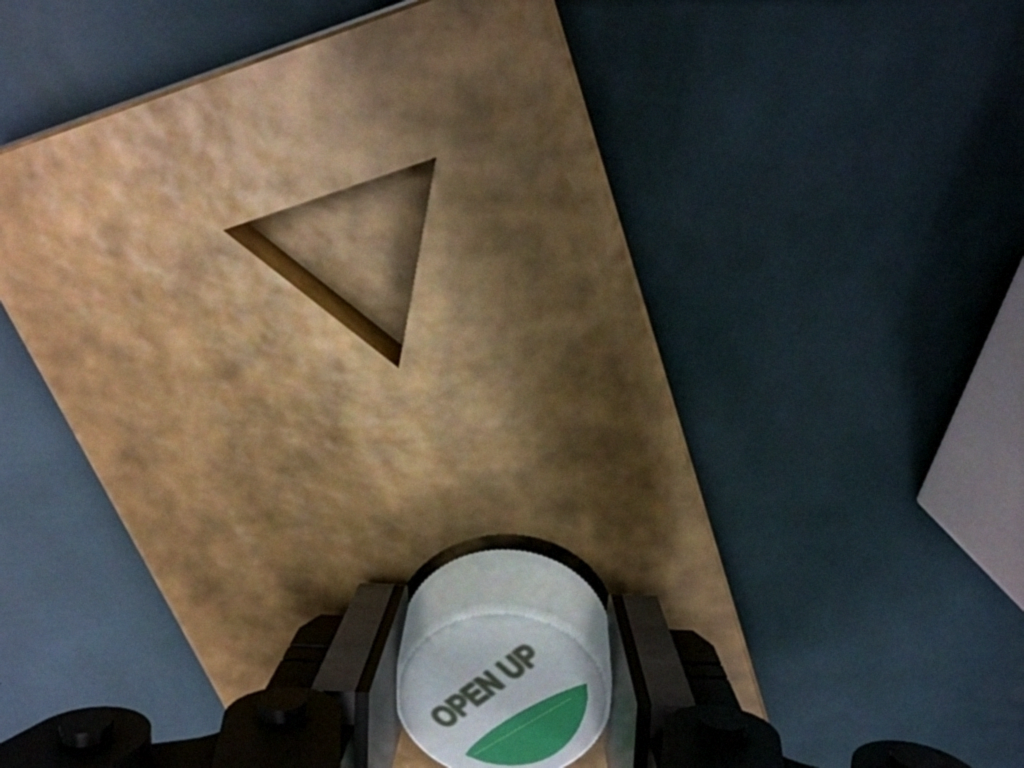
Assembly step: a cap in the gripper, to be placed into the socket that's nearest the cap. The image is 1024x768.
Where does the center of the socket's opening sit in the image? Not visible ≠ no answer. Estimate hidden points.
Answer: (504, 629)
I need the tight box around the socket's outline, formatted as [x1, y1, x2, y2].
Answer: [394, 534, 614, 717]
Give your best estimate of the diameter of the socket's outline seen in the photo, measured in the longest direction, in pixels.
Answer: 221 px
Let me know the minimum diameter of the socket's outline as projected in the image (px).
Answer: 183 px
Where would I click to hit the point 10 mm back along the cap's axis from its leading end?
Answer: (503, 681)
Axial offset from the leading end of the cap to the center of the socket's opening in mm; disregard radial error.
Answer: 1.0 mm
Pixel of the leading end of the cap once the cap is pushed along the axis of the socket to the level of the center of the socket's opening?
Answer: (506, 632)
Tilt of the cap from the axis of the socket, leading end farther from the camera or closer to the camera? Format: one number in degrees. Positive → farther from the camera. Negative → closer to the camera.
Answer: -0.9
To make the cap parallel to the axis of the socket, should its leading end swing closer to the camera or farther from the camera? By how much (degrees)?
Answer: Farther, 0.9°
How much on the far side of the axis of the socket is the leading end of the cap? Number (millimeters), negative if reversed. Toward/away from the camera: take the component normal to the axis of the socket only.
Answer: +0.6
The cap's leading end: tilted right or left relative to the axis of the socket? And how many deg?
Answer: Right, 3.6°
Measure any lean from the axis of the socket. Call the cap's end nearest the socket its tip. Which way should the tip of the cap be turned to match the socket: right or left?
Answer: Left
